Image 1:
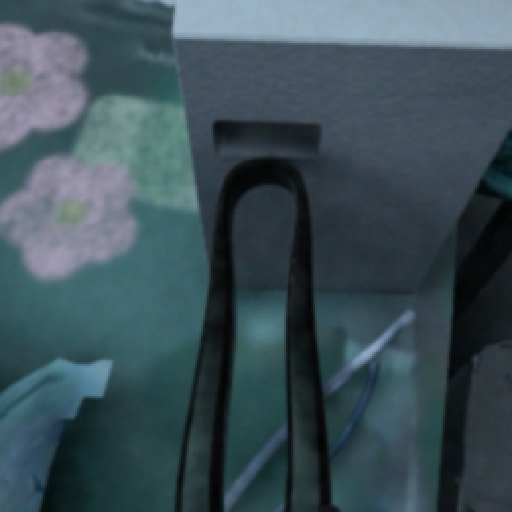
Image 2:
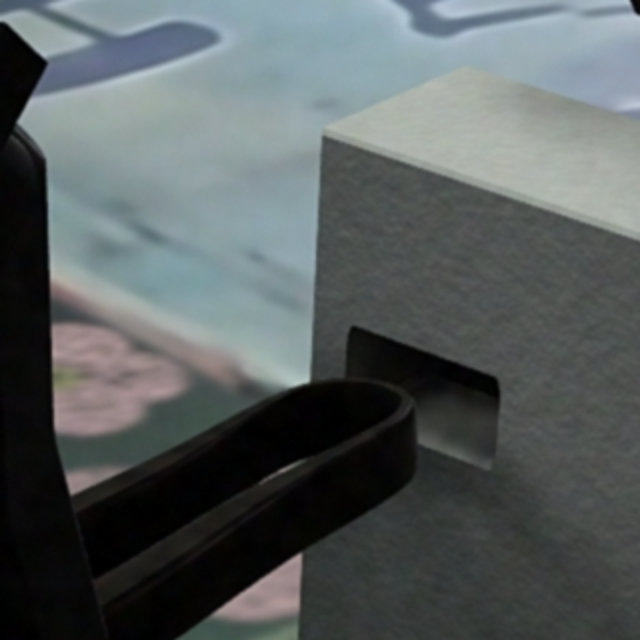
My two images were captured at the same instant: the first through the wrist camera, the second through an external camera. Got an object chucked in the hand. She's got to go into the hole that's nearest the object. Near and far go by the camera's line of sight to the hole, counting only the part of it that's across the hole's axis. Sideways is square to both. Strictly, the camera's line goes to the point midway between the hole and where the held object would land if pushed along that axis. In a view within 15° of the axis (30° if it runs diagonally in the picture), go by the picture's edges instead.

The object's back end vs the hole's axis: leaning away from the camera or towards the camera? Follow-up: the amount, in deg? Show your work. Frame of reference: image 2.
Leading end at (386, 414)
30 mm back along its center line: (217, 510)
If it were straight, that would be at (216, 509)
The difference has a component of 0.2 px towards the camera
At about 6.7 px/mm, that's 0.2 / 6.7 = 0.0 mm
Its back end leans asin(0.0 / 30) = 0° that way
Answer: 0°
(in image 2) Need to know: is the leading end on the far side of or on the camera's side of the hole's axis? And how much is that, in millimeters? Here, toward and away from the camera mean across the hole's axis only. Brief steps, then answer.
Image 2: leading end at (386, 414), hole at (420, 397)
Image 1: leading end at (266, 166), hole at (266, 139)
Let g be the gap along the axis, d the offset away from image 2's camera, and s the offset downward in image 2
s ≈ -0.1 mm
In image 2 it looks 4.2 mm out along the axis: 0.67 g + 0.74 d = 4.2
In image 1 it looks 0.0 mm across the axis (right is positive): -0.75 d + 0.66 s = 0.0
Solving: g = 6.4 mm, d = -0.1 mm
Answer: 0.1 mm to the camera's side
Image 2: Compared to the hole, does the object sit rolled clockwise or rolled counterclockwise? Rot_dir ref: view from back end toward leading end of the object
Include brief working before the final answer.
Across its leading end, its midline runs from (385, 379) to (388, 449)
Matched to the hole, that would run from (388, 380) to (384, 448)
So it's rolled about 7° counterclockwise
Answer: counterclockwise
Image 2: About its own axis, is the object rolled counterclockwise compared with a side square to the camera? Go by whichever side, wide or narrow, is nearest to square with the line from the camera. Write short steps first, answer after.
Across its leading end, its midline runs from (385, 379) to (388, 449)
Square to the camera, that would run from (368, 381) to (405, 447)
So it's rolled about 34° clockwise
Answer: no
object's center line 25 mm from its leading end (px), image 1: (262, 285)
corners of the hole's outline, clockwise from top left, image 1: (211, 120), (323, 123), (317, 157), (214, 154)
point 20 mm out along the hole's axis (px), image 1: (263, 229)
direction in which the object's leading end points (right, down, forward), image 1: [0.03, -0.91, 0.41]
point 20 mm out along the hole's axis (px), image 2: (312, 457)
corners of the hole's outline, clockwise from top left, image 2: (347, 323), (501, 379), (494, 472), (342, 415)
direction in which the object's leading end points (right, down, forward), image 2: [0.53, -0.34, 0.77]
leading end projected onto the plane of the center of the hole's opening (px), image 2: (421, 395)
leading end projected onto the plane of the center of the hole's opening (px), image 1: (267, 139)
